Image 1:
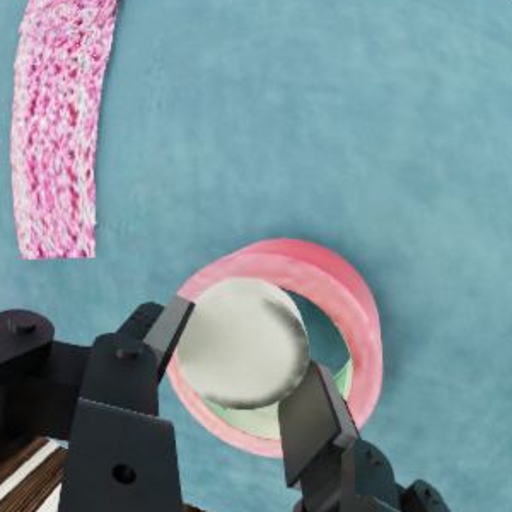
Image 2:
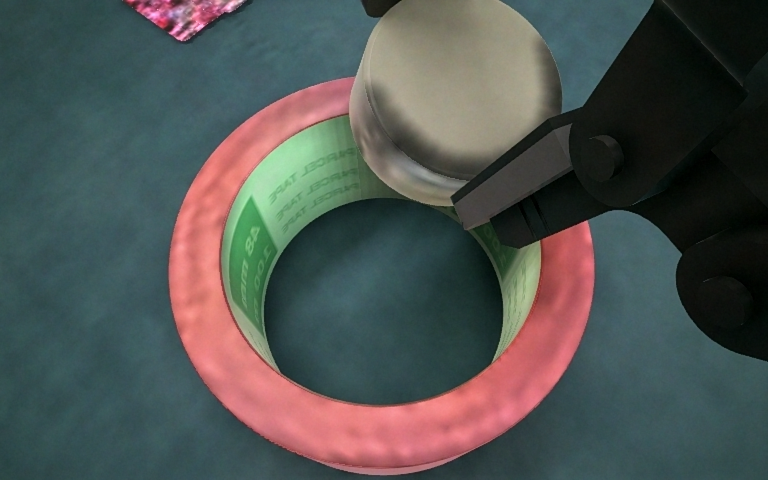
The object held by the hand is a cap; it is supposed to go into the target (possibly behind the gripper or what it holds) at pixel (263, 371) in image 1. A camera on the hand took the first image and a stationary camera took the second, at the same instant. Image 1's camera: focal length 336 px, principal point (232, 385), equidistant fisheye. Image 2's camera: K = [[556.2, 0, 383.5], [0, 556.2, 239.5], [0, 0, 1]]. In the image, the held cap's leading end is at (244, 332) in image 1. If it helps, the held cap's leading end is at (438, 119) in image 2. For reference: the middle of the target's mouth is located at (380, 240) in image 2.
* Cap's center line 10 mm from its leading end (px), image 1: (243, 345)
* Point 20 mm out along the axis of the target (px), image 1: (248, 396)
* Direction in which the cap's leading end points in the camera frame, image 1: [0.06, -0.56, 0.83]
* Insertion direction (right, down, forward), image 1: [0.35, -0.51, 0.78]
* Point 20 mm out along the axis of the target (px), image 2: (378, 199)
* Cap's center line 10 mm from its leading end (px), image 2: (453, 98)
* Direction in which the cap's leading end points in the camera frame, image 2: [-0.21, 0.21, 0.95]
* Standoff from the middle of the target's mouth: 17.8 mm
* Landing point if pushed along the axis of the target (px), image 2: (433, 162)
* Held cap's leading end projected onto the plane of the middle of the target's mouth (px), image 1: (259, 315)
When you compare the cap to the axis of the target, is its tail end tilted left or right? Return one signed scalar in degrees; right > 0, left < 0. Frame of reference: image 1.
17
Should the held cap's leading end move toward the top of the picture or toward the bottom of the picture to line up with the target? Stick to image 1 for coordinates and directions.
Down
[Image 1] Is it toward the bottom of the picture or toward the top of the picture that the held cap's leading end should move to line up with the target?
Down
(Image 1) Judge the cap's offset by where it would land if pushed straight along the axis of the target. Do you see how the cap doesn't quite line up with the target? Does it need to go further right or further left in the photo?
It needs to go further right.
